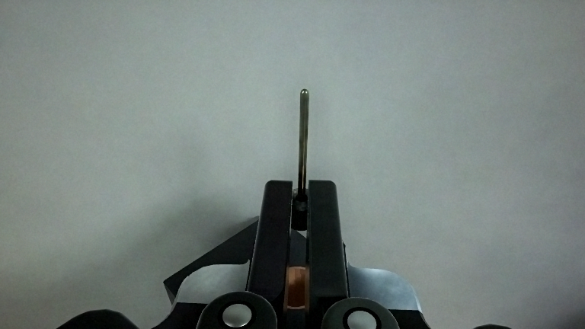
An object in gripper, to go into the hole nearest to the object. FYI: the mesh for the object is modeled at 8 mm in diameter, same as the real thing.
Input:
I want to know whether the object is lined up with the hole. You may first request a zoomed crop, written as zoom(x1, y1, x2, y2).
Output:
zoom(180, 59, 450, 329)
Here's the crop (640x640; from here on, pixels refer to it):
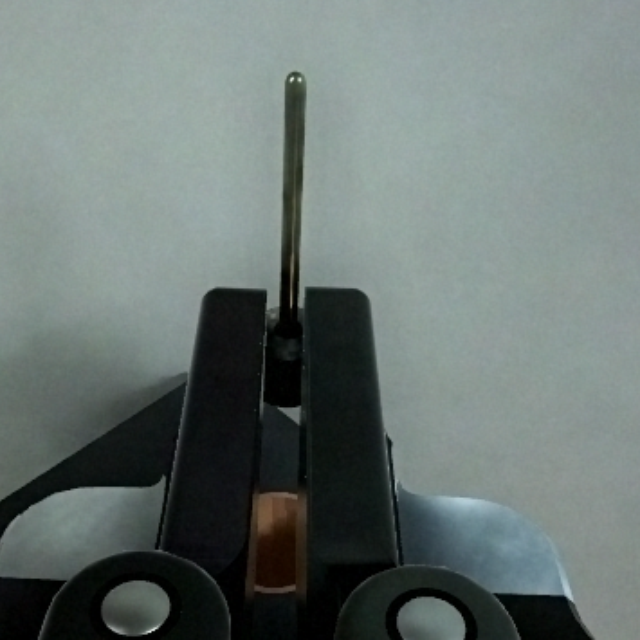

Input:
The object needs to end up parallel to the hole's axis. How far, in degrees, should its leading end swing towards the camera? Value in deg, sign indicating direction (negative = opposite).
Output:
5

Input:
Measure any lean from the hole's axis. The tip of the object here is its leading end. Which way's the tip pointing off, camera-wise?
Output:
Away from the camera.

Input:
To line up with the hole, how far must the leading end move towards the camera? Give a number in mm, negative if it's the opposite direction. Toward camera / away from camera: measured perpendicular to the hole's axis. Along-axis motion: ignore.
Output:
7.9

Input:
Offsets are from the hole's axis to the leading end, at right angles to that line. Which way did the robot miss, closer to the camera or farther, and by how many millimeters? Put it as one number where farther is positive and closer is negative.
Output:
+7.9 mm

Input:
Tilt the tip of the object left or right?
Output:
Right

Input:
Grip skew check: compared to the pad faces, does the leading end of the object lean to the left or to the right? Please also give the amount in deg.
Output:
0°
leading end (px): [286, 381]
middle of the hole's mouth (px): [275, 540]
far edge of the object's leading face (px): [284, 353]
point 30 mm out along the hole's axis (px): [262, 343]
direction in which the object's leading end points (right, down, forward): [-0.01, 0.73, 0.68]
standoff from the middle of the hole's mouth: 16.7 mm
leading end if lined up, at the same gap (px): [268, 439]
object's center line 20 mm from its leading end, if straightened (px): [279, 233]
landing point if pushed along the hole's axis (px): [291, 482]
